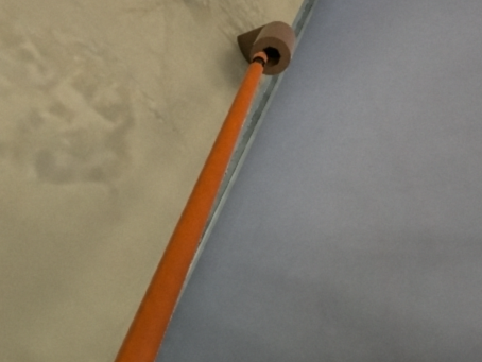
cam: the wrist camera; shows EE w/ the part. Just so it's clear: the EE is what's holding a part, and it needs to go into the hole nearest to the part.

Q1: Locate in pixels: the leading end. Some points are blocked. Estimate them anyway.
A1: x=262, y=54
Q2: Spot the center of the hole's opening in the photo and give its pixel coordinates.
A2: x=270, y=56
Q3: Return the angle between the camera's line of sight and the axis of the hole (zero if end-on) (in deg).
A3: 22 degrees
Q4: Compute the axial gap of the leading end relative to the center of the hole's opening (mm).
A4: 10.8 mm
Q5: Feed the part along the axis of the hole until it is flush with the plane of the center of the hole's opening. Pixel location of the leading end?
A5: x=264, y=49
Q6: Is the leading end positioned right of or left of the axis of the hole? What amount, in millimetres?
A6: left, 5.8 mm
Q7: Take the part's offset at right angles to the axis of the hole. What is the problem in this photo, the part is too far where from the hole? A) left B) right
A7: A
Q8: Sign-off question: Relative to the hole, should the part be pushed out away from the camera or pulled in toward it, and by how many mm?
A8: Out away from the camera, 3.5 mm
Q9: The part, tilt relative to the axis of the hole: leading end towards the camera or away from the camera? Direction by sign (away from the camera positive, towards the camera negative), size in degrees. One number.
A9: -1
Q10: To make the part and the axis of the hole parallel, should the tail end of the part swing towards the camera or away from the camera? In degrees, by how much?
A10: towards, 1 degree
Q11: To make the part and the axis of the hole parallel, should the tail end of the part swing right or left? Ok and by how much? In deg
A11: left, 1 degree
